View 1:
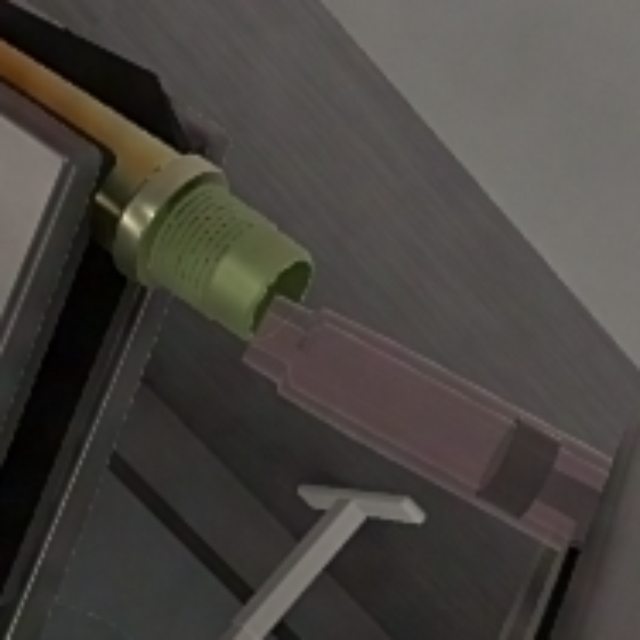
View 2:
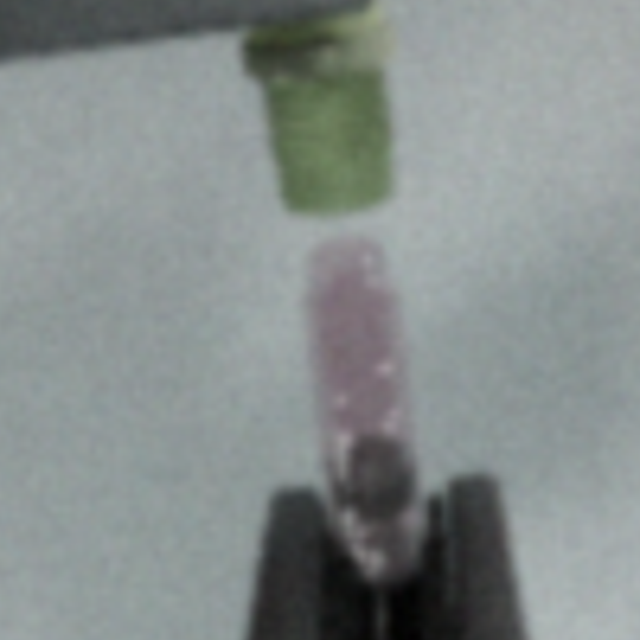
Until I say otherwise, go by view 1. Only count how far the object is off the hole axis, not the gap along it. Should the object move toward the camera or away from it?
away

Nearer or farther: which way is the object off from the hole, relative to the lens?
Nearer

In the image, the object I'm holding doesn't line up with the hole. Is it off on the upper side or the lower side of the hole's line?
lower

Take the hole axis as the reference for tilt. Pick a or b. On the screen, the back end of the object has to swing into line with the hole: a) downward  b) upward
a

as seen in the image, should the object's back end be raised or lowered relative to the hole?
it should be lowered.

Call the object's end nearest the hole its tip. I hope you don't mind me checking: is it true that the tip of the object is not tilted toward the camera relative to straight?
No

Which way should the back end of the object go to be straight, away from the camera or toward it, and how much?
Toward the camera, 19.5 degrees.

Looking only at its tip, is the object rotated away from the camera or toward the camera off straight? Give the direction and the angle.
Toward the camera, 19.5°
